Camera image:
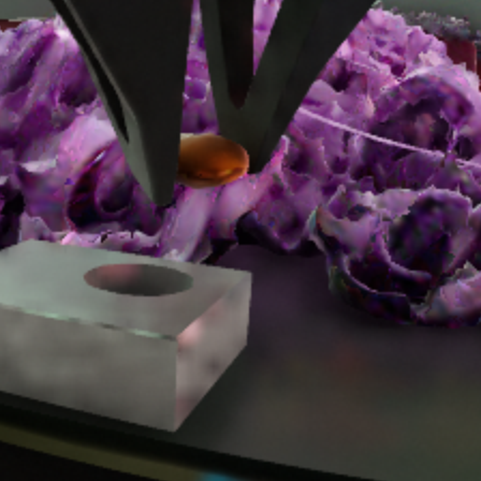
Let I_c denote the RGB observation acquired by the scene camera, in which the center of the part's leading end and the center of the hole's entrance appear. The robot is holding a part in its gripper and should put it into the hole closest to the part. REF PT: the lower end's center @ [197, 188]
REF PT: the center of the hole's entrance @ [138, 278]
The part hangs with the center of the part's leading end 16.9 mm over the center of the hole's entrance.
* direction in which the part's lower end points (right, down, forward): [-0.09, 0.93, 0.35]
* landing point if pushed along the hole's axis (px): [192, 262]
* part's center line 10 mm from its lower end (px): [199, 143]

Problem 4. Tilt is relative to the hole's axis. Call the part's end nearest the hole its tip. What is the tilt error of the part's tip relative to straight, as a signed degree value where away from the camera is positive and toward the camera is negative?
+2.0°

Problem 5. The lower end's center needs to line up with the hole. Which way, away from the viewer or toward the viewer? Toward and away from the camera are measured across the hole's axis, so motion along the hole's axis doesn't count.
toward

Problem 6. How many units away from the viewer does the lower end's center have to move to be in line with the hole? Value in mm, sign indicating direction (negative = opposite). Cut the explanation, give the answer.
-14.5
